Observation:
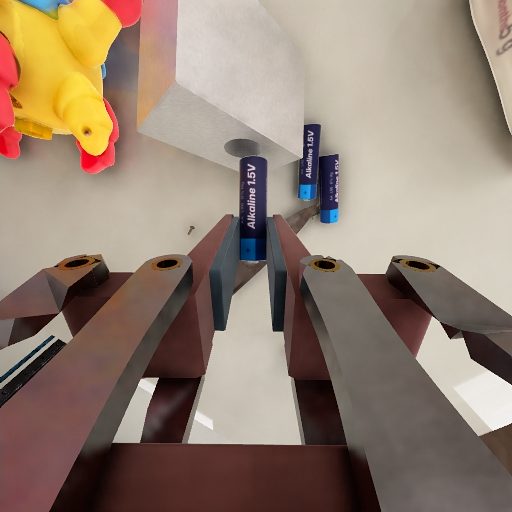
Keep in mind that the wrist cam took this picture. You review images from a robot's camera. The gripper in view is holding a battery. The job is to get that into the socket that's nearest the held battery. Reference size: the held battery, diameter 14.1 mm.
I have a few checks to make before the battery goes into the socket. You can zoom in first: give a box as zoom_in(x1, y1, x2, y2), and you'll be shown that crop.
zoom_in(160, 100, 350, 290)
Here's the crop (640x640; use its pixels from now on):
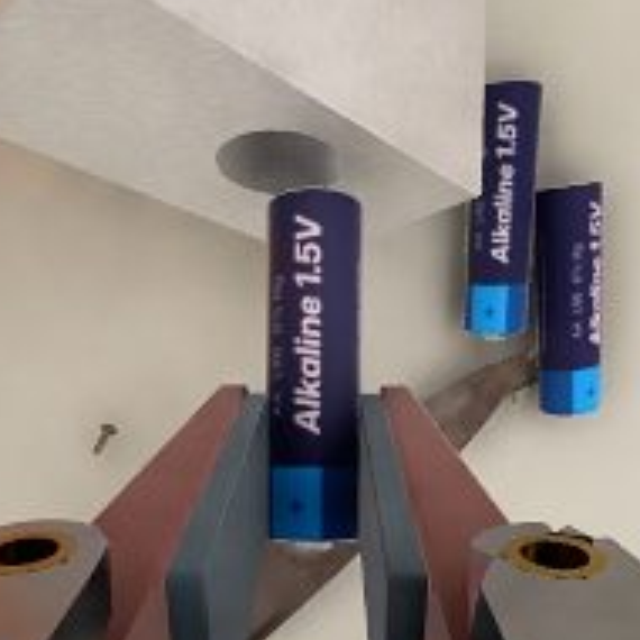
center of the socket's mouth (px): [280, 165]
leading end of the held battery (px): [314, 205]
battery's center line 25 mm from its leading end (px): [314, 378]
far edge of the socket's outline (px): [280, 195]
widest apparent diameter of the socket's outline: 128 px
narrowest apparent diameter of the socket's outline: 64 px
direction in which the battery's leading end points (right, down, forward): [0.00, -1.00, -0.05]
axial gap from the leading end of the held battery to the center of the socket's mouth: 5.7 mm
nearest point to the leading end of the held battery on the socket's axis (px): [279, 204]
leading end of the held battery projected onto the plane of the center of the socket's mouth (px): [315, 167]
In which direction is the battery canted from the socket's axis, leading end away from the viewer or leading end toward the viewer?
toward
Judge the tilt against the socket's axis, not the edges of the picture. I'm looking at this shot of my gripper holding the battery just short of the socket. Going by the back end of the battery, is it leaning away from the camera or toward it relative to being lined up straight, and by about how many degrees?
Away from the camera, 4°
